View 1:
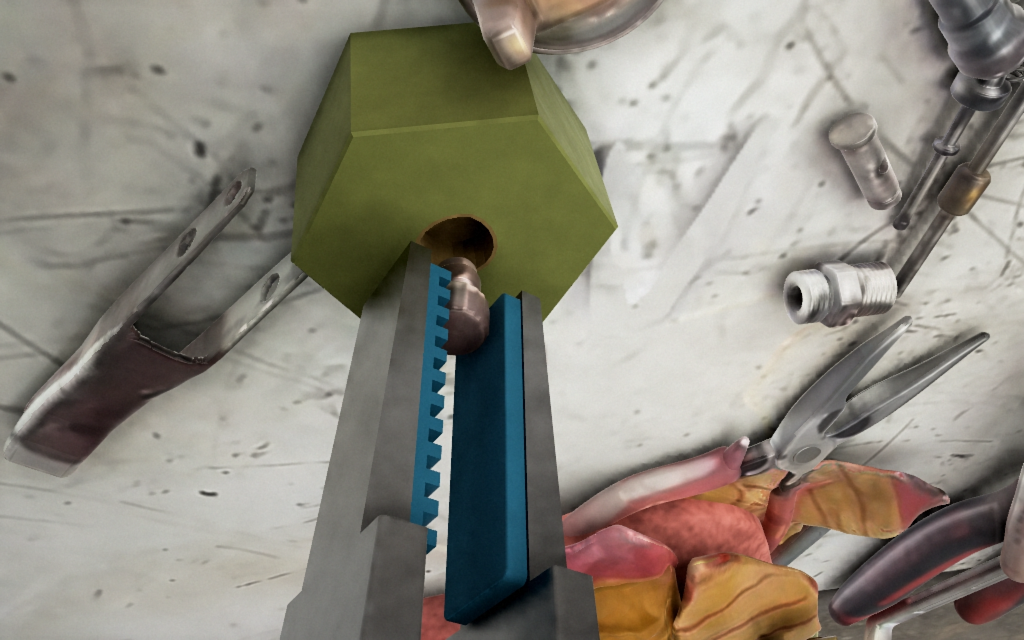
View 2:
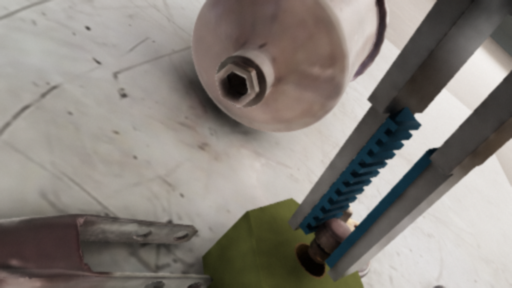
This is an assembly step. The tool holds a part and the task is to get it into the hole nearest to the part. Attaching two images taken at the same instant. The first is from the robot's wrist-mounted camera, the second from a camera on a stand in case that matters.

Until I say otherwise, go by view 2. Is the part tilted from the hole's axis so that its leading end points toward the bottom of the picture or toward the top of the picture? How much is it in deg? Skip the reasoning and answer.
down, 6.3°
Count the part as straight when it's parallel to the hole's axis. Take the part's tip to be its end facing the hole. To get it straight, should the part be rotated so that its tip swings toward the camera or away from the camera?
Toward the camera
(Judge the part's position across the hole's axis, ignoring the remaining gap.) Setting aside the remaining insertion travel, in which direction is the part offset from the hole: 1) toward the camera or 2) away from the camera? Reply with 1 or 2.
1
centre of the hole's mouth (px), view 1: (457, 246)
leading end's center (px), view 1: (456, 271)
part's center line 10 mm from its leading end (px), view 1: (454, 315)
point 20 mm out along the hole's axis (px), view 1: (468, 333)
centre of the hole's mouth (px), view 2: (311, 259)
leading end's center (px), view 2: (317, 255)
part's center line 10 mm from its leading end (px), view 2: (333, 236)
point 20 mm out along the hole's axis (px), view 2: (350, 226)
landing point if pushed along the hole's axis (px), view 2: (308, 261)
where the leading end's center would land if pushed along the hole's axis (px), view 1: (454, 253)
